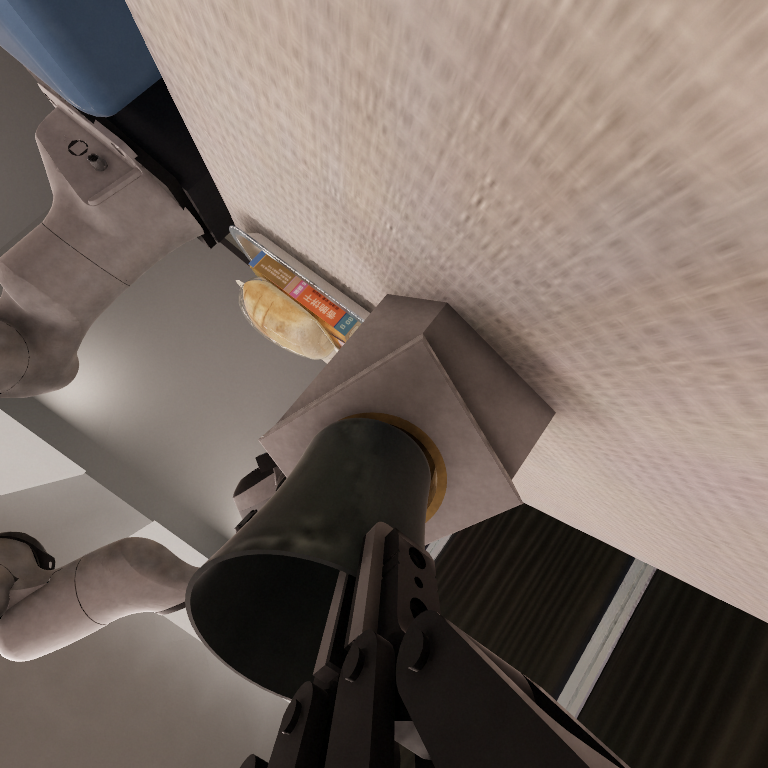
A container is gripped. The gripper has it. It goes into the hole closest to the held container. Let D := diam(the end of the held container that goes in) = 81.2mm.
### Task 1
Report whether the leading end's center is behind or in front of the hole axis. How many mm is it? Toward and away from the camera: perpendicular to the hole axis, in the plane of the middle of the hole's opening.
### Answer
8.2 mm in front

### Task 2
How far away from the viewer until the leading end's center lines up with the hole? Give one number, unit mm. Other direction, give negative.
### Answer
8.2

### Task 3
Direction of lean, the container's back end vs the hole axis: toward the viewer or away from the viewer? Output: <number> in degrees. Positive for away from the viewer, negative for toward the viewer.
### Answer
8

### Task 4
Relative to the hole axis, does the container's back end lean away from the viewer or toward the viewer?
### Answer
Away
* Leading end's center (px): [366, 472]
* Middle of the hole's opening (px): [375, 478]
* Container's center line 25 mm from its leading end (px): [357, 500]
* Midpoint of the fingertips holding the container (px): [383, 569]
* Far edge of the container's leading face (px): [355, 516]
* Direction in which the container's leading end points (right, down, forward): [0.16, -0.38, 0.91]
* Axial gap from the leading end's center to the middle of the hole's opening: 8.1 mm
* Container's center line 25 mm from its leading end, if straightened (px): [359, 496]
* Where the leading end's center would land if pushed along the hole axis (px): [368, 465]
